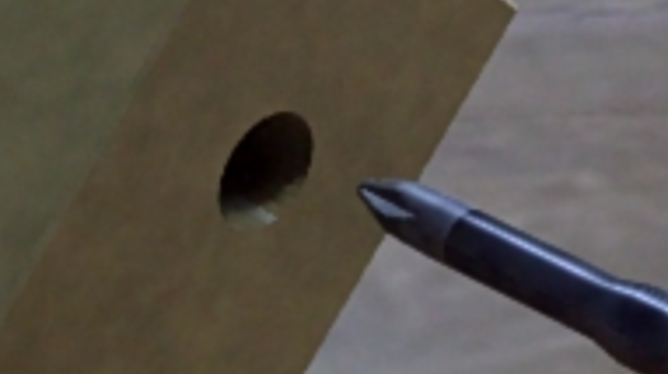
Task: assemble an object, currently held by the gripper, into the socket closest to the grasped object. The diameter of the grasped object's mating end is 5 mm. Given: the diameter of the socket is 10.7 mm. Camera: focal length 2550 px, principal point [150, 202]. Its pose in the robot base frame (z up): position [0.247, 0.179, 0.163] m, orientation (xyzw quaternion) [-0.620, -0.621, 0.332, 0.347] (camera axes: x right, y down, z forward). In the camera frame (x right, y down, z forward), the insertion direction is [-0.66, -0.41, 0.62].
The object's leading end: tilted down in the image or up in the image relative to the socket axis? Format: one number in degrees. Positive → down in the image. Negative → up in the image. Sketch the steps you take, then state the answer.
Leading end at [363, 188]
30 mm back along its center line: [662, 337]
If it were straight, that would be at [661, 359]
The difference has a component of 19.4 px up in the image
At about 13.92 px/mm, that's 19.4 / 13.92 = 1.4 mm
Its rear end leans asin(1.4 / 30) = 3° that way, so its leading end points down in the image
Final answer: +3

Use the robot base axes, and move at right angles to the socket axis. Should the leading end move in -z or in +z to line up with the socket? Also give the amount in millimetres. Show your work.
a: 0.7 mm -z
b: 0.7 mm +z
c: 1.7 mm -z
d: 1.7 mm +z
Move down in the image ≈ 2.7 mm, along [0.43, -0.49, -0.76]
Move away from the camera ≈ -0.5 mm, along [-0.50, 0.57, -0.65]
z: 2.7 × -0.76 + -0.5 × -0.65 = -1.7 mm
Final answer: c

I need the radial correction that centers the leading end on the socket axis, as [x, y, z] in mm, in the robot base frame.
[1.4, -1.6, -1.7]

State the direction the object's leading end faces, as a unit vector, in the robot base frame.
[-0.76, -0.65, -0.07]

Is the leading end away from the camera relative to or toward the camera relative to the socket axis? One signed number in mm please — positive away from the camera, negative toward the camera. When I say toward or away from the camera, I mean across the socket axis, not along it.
+0.5

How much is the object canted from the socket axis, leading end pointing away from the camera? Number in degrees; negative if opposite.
+3

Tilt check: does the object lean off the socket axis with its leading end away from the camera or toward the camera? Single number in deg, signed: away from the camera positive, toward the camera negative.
+3
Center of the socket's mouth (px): [266, 171]
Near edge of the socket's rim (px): [231, 152]
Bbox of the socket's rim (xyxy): [218, 111, 313, 231]
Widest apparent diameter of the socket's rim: 132 px
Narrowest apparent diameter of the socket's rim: 78 px
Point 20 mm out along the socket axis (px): [447, 277]
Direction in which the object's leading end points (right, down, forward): [-0.66, -0.36, 0.66]
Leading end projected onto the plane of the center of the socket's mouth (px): [286, 144]
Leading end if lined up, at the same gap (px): [343, 216]
